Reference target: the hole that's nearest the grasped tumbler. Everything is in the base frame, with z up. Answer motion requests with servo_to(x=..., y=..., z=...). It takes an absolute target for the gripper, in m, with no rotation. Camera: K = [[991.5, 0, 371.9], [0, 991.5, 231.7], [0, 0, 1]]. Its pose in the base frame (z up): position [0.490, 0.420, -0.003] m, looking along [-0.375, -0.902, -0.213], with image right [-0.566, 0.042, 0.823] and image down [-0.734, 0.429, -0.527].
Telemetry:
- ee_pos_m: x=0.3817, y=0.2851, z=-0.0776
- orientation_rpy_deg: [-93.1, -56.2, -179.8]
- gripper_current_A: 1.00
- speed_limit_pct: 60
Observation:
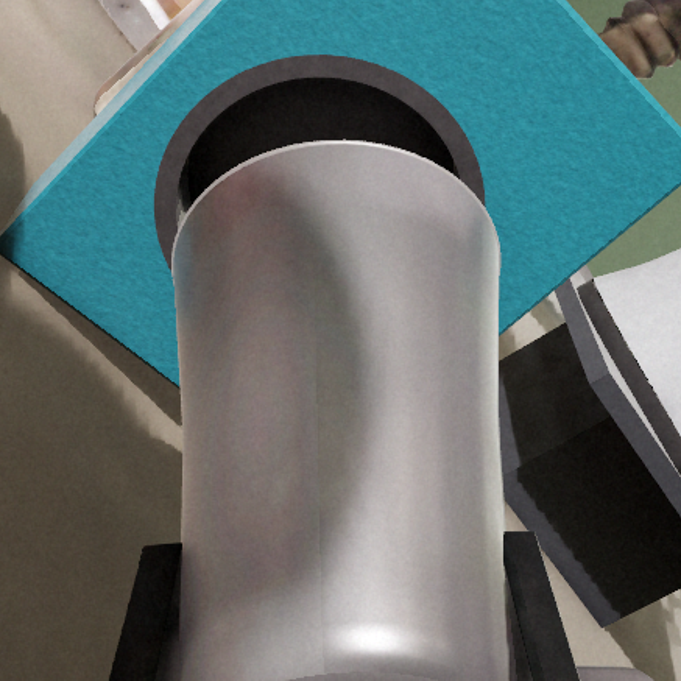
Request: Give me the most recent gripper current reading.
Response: 1.00 A
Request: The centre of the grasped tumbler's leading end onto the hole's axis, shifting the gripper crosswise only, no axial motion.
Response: servo_to(x=0.3813, y=0.2851, z=-0.0829)
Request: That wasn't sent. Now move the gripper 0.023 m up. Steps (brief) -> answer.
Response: Now at x=0.3817, y=0.2851, z=-0.0776
Move by x=0.0000, y=0.0000, z=0.0230
x: 0.3817 + 0.0000 = 0.3817
y: 0.2851 + 0.0000 = 0.2851
z: -0.0776 + 0.0230 = -0.0546
Answer: servo_to(x=0.3817, y=0.2851, z=-0.0546)
